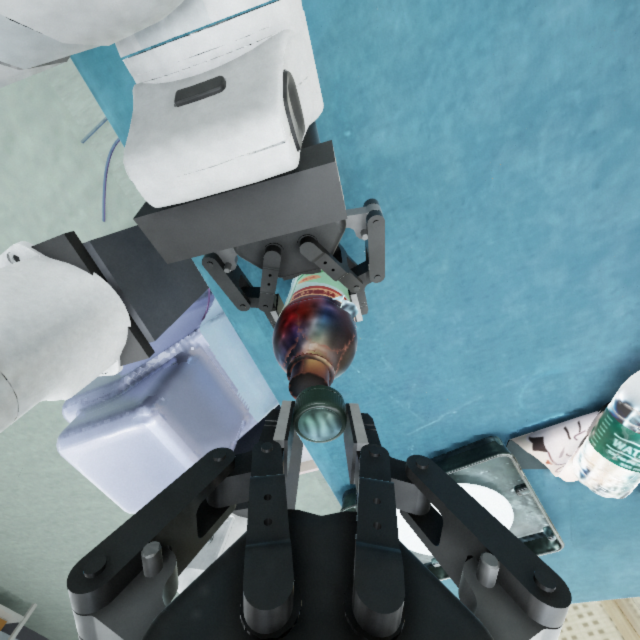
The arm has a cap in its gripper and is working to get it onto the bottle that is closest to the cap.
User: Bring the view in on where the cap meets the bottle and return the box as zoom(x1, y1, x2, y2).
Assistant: zoom(260, 340, 360, 440)
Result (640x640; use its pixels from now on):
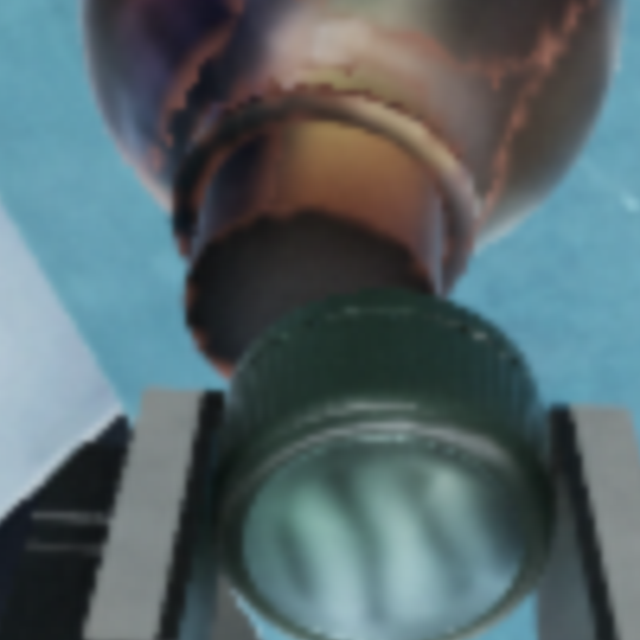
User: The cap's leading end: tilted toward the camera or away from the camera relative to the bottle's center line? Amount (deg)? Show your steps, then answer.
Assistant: If it were straight, the cap would be seen about 43° from end-on
It's seen about 42° from end-on
Its back end leans 43 - 42 = 1° toward the camera, so its leading end points away from the camera
=> Away, 1 degree
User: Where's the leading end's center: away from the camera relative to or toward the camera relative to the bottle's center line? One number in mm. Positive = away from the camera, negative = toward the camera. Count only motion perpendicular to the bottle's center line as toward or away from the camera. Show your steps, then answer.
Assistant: Leading end at [383, 413], bottle at [310, 310]
Gap along the axis ≈ 16.4 mm
Pushed straight on, it lands at [393, 295]
Its miss has a component of 23.8 px toward the camera
Scale that way ≈ 8.09 px/mm
Offset = 23.8 / 8.09 = 2.9 mm
=> -2.9
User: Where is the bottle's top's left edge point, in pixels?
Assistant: [181, 296]
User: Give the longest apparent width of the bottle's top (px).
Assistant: 258 px
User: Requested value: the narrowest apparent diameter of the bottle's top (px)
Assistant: 201 px
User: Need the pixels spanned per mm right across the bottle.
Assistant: 10.2
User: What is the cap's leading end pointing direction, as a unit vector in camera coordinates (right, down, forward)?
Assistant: [0.00, -0.45, 0.89]
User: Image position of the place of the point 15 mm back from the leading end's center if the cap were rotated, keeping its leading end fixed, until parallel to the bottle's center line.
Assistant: [373, 540]
